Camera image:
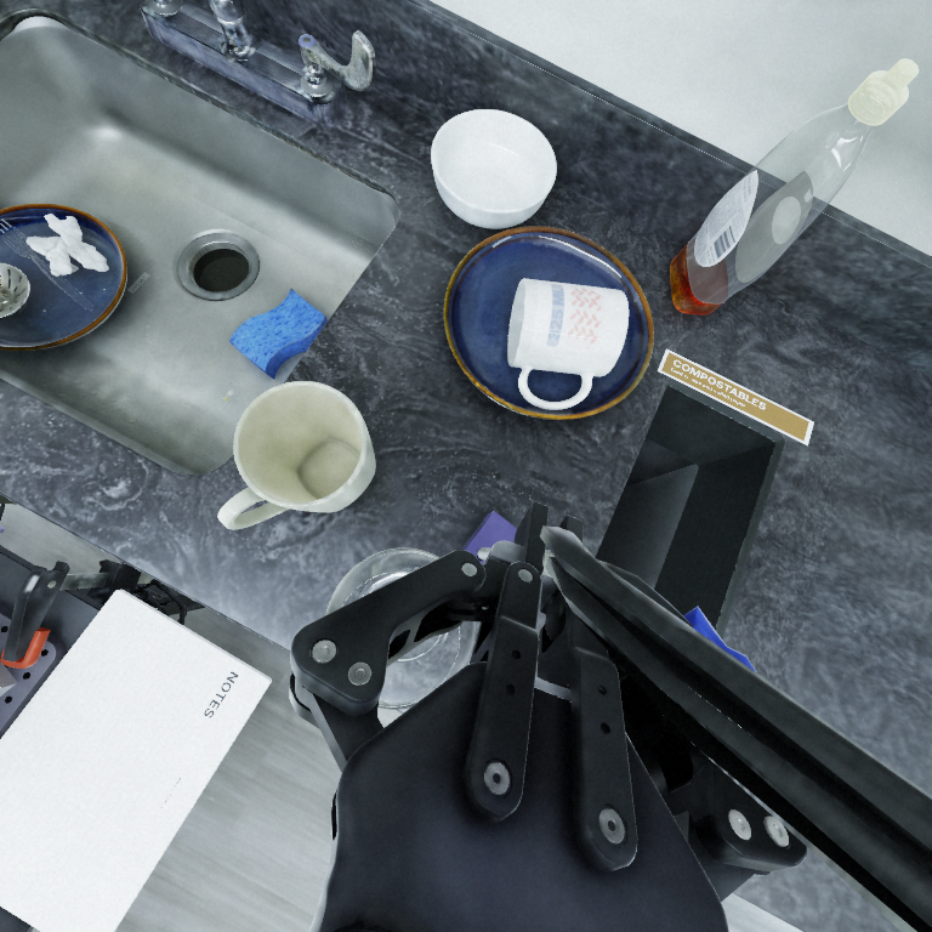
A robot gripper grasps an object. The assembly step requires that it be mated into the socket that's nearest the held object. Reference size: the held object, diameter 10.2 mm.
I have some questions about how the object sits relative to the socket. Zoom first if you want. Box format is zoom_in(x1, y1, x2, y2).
zoom_in(410, 470, 540, 600)
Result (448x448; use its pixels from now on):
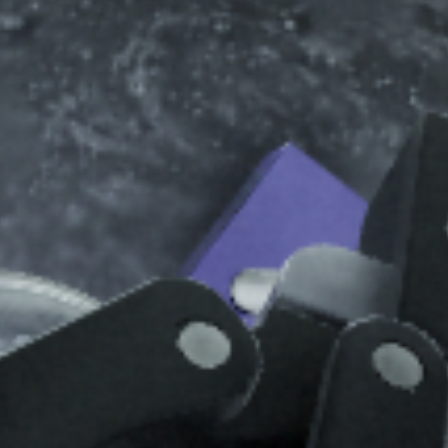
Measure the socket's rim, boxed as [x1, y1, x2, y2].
[229, 268, 277, 317]
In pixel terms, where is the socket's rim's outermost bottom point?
[253, 317]
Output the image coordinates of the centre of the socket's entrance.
[253, 292]
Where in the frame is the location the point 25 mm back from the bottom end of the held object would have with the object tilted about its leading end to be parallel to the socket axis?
[267, 290]
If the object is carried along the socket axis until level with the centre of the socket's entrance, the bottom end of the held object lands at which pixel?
[252, 290]
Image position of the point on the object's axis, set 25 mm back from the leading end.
[265, 292]
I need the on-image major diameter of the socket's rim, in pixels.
49 px
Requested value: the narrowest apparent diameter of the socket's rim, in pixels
47 px
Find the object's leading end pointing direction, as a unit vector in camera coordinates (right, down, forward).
[-0.08, 0.20, 0.98]
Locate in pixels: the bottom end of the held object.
[252, 290]
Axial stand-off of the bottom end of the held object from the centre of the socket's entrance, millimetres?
Unclear from nearly end-on: about 0 to 9 mm. A look from the side would help.
